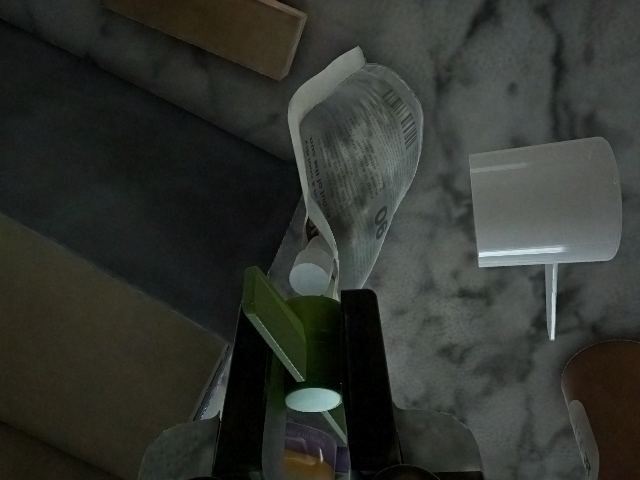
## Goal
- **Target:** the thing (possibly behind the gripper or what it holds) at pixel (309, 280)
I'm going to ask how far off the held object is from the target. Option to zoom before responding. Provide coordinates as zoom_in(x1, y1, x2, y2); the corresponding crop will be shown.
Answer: zoom_in(220, 220, 430, 430)
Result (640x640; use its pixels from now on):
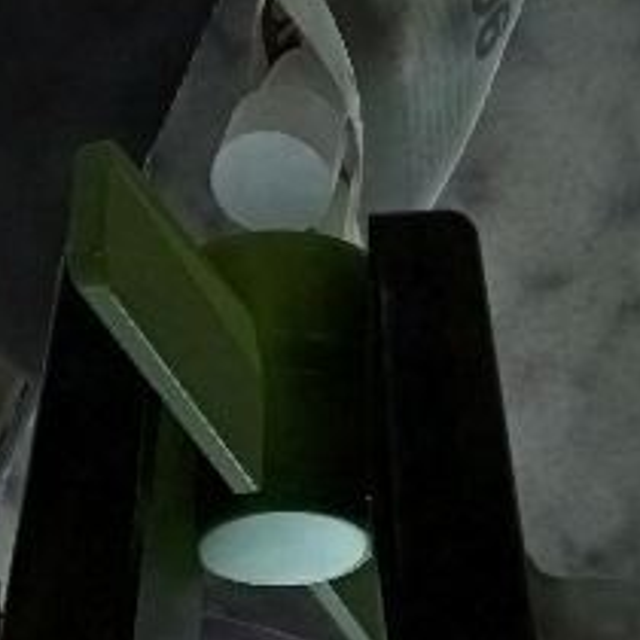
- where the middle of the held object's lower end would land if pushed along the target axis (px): [307, 184]
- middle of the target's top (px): [271, 184]
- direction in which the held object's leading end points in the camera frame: [-0.02, -0.76, 0.65]

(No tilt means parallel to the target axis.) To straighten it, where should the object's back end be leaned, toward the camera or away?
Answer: It should be leaned toward the camera.

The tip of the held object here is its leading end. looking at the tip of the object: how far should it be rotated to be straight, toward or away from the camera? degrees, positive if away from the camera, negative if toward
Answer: +17°
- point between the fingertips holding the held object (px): [274, 322]

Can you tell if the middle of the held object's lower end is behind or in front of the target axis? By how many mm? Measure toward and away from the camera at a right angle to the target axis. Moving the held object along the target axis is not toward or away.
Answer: 1.1 mm in front

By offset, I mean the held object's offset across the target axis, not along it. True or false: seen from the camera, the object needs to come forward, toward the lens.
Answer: False

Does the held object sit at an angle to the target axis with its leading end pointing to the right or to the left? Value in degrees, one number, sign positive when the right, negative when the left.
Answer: -16

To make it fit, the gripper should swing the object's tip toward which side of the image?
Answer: Right
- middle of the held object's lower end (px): [276, 280]
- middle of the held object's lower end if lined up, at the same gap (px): [238, 280]
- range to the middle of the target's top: 13.3 cm
